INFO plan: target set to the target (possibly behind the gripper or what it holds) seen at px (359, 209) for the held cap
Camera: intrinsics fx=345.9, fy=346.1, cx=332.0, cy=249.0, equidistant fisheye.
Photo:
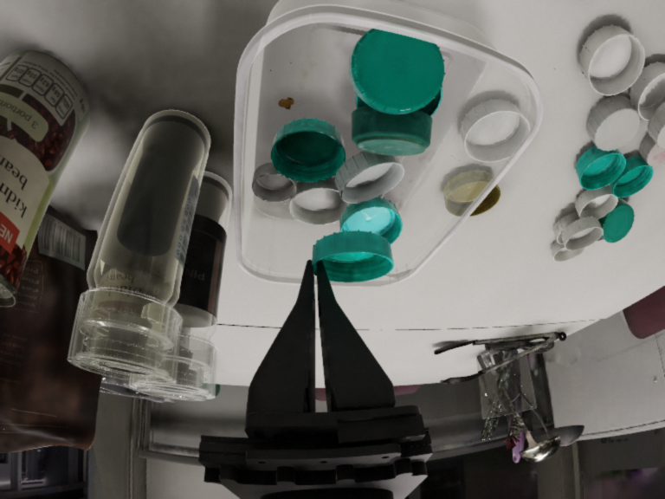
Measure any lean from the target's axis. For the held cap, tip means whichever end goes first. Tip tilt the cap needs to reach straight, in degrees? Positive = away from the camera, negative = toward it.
+5°
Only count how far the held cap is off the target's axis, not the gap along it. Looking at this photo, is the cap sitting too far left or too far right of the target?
It's sitting too far left.
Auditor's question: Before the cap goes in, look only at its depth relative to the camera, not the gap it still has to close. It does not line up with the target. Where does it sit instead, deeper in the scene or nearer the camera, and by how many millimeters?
Deeper in the scene, 16.3 mm
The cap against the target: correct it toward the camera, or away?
toward the camera
